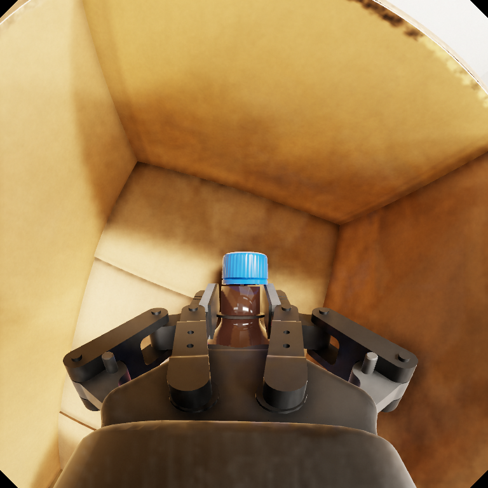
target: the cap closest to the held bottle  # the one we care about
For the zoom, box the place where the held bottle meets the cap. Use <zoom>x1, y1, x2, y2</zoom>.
<zoom>200, 260, 300, 360</zoom>
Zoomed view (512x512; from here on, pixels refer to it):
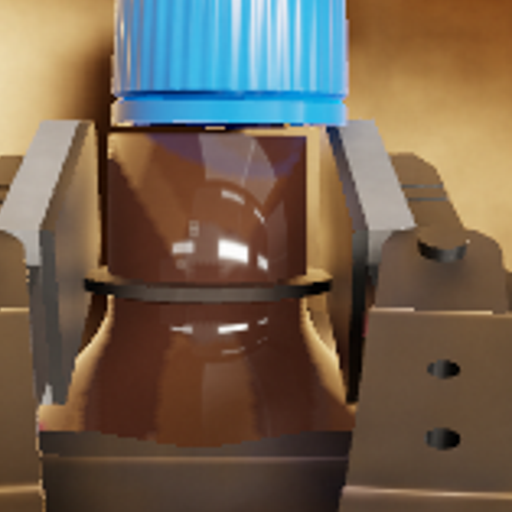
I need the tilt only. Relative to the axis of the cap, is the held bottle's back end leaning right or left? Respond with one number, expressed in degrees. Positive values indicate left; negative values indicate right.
0
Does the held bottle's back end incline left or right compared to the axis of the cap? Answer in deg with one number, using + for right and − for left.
0
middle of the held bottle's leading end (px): [207, 135]
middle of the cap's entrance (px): [229, 125]
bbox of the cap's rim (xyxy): [128, 122, 331, 128]
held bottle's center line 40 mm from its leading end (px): [206, 440]
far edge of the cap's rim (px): [228, 127]
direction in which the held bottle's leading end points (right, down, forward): [0.00, -0.98, 0.20]
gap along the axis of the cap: 1.3 mm
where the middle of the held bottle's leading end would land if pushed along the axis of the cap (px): [208, 125]
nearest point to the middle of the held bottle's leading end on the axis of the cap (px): [229, 136]
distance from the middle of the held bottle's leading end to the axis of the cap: 2.7 mm
